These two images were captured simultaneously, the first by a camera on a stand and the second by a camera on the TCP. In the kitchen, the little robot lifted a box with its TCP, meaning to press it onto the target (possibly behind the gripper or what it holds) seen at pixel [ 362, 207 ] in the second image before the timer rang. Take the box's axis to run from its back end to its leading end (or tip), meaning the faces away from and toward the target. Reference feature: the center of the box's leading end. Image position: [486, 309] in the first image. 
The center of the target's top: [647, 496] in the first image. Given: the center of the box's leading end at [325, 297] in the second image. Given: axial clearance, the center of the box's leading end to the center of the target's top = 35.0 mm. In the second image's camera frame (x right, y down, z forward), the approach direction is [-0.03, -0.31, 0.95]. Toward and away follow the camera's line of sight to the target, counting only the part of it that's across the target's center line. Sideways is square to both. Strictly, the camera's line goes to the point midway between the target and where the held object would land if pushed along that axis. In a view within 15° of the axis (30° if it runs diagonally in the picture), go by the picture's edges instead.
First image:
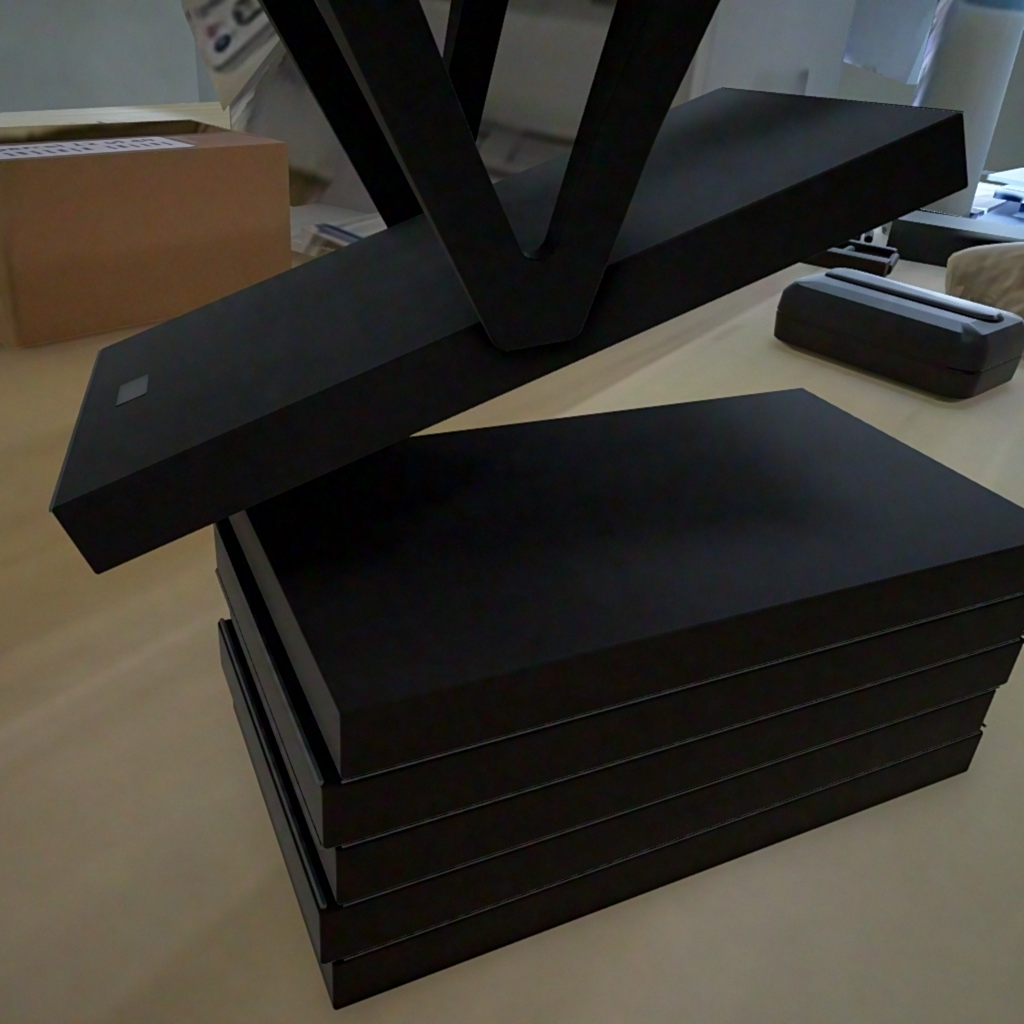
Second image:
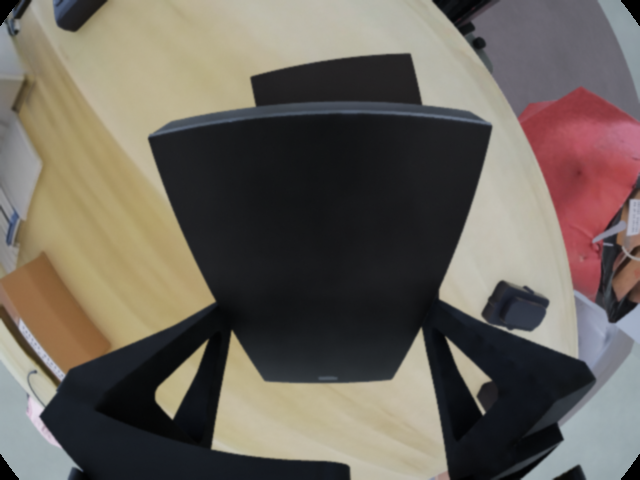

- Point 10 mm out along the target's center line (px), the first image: [654, 454]
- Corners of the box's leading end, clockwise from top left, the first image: [129, 398], [730, 140], [970, 187], [95, 577]
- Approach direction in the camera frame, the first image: [-0.08, 0.87, 0.48]
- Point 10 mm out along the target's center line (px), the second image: [365, 211]
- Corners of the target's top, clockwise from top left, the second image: [248, 75], [411, 52], [439, 313], [312, 342]
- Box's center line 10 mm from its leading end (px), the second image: [325, 315]
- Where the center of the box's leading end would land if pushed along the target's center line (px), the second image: [322, 265]
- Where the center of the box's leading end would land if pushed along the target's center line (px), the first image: [476, 459]
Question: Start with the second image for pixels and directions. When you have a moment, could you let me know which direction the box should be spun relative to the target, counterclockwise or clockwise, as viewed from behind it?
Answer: Counterclockwise
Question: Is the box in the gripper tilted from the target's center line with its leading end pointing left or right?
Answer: Right
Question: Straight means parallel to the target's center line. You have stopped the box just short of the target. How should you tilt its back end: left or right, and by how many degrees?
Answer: Right, 10°
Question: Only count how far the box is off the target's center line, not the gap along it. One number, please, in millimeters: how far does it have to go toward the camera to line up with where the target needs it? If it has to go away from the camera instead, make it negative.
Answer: +23.6 mm
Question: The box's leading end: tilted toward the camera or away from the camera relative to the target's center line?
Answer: Toward
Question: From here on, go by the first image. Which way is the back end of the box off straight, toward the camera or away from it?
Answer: Toward the camera, by 6°.
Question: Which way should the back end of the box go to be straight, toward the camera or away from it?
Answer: Away from the camera, by 6°.
